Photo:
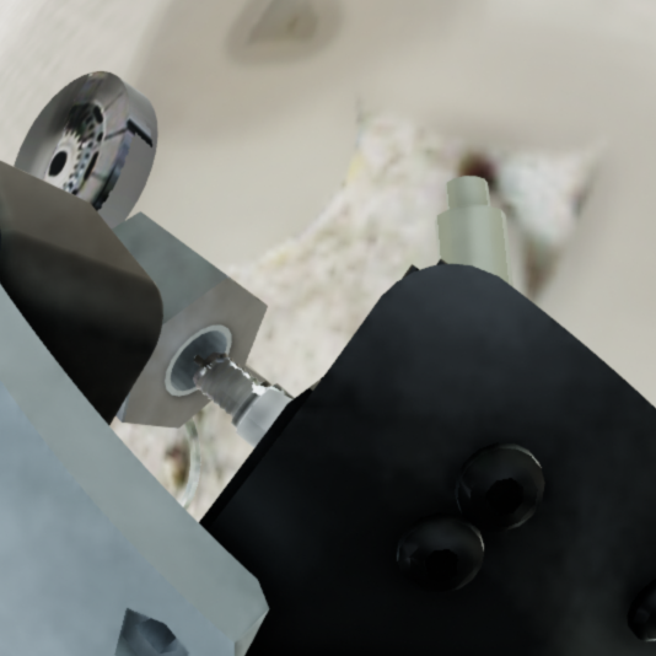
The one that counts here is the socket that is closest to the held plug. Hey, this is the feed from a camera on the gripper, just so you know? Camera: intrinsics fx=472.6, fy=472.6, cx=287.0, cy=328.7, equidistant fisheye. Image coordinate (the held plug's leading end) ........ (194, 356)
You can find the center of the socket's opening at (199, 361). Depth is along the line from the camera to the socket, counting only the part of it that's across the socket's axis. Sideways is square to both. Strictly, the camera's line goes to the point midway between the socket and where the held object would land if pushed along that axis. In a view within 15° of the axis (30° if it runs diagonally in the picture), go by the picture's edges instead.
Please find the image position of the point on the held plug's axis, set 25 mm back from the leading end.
(260, 411)

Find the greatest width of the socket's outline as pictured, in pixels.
74 px

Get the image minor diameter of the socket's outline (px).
37 px

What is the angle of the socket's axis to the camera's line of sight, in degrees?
60°

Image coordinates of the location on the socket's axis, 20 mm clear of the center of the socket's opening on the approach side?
(245, 402)

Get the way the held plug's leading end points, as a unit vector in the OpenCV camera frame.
[-0.78, -0.60, 0.18]

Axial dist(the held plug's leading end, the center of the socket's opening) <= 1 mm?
yes

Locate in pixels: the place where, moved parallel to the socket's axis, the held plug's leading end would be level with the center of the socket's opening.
(194, 356)

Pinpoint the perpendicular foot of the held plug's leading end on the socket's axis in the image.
(199, 361)

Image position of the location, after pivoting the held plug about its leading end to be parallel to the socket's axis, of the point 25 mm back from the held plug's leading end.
(254, 410)

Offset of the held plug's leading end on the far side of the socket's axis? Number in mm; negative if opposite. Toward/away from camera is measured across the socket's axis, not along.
-4.4

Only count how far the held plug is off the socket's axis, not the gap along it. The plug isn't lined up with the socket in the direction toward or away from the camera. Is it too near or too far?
Too near

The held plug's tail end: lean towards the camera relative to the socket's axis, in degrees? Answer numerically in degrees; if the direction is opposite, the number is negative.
-14
